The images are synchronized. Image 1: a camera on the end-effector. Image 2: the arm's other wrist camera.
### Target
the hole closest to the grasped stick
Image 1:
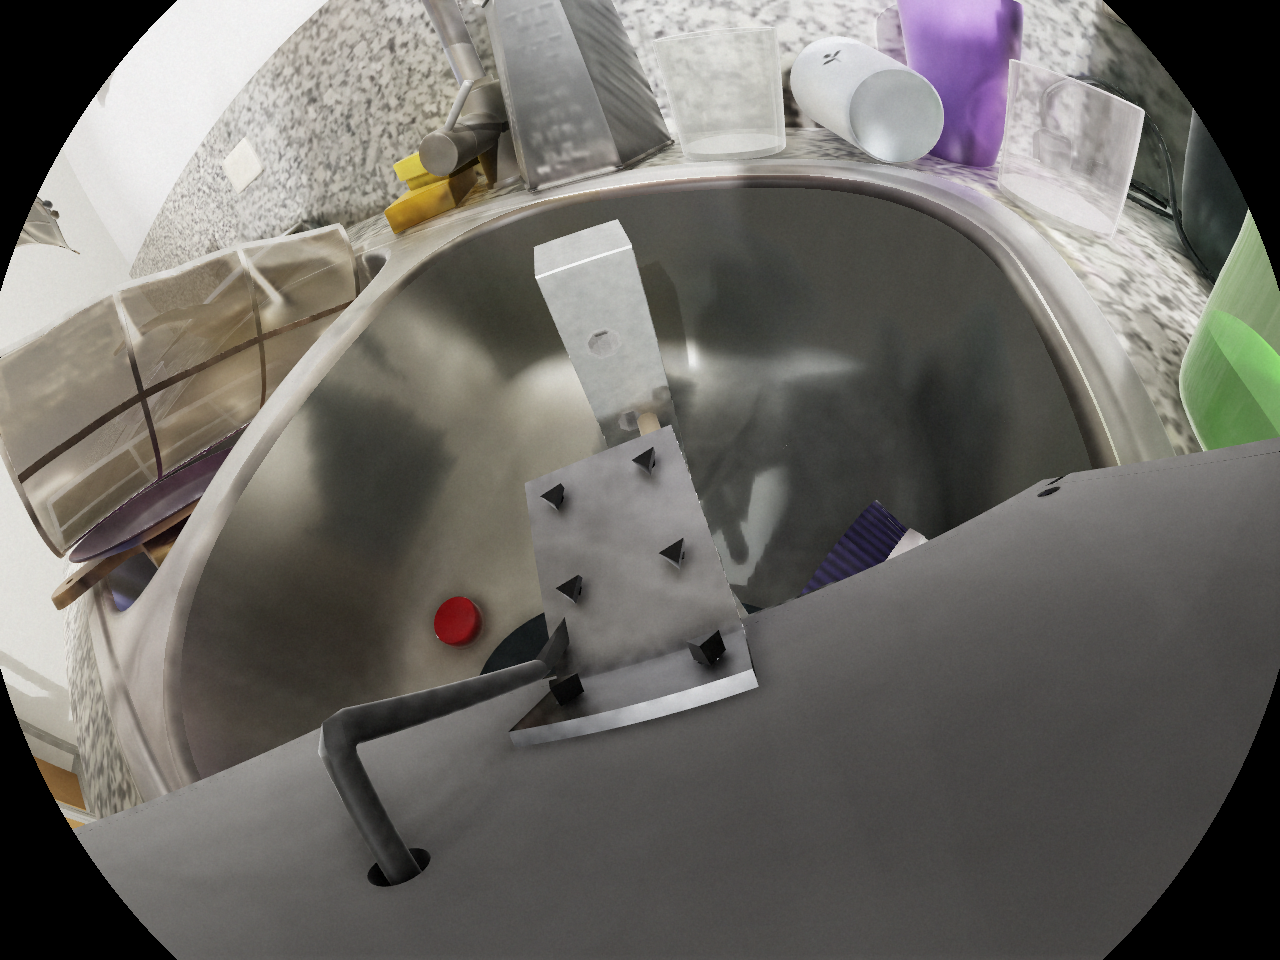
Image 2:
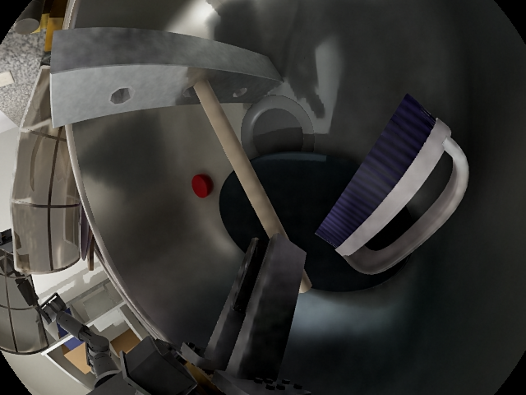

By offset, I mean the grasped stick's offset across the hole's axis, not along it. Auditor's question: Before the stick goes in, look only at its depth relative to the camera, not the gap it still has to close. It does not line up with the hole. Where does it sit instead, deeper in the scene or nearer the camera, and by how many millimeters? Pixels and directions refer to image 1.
Deeper in the scene, 2 mm
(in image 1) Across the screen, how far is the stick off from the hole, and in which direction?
8 mm to the right
